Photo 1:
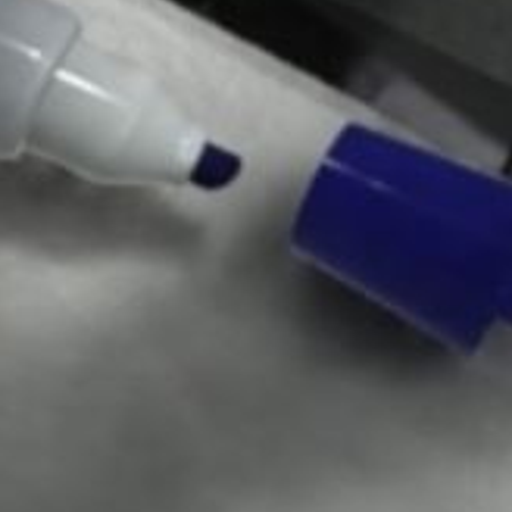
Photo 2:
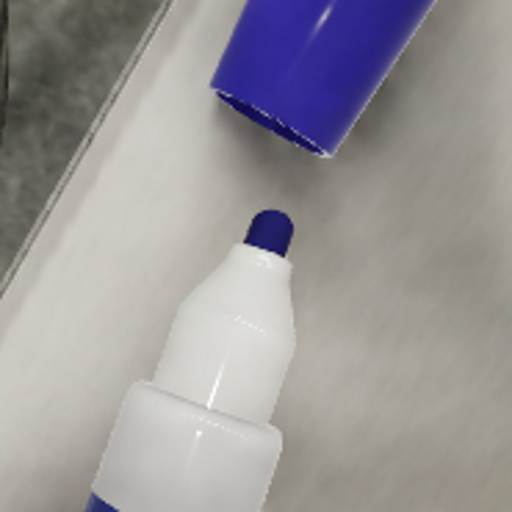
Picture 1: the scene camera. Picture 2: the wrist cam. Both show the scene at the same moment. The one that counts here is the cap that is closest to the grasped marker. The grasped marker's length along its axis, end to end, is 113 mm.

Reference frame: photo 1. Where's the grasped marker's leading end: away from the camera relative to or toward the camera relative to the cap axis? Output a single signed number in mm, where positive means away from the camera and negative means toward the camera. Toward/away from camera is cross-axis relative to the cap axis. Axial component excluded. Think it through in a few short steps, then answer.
Photo 1: leading end at [237, 174], cap at [321, 185]
Photo 2: leading end at [278, 212], cap at [269, 123]
Let g be the gap along the axis, d the offset away from photo 1's camera, and s the offset downward in photo 1
s ≈ 2.9 mm
In photo 1 it looks 8.5 mm out along the axis: 0.99 g - 0.15 d = 8.5
In photo 2 it looks 5.4 mm across the axis (right is positive): -0.53 d + 0.85 s = 5.4
Solving: g = 7.7 mm, d = -5.5 mm
Answer: -5.5

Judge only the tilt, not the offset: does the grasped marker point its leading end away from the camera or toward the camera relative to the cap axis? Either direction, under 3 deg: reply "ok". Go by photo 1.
Away
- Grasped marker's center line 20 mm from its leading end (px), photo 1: [67, 93]
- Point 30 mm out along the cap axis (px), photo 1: [85, 69]
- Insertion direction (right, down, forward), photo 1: [0.89, 0.41, -0.17]
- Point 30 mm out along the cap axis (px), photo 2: [139, 359]
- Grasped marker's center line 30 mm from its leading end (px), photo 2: [182, 481]
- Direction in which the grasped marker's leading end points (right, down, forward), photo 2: [0.34, -0.94, 0.07]
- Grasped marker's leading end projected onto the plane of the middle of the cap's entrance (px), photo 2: [315, 146]
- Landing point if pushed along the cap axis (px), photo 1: [302, 206]

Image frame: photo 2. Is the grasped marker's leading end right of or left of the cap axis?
Right

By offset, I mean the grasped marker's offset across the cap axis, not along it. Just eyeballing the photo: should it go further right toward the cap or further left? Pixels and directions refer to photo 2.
It should go further left.
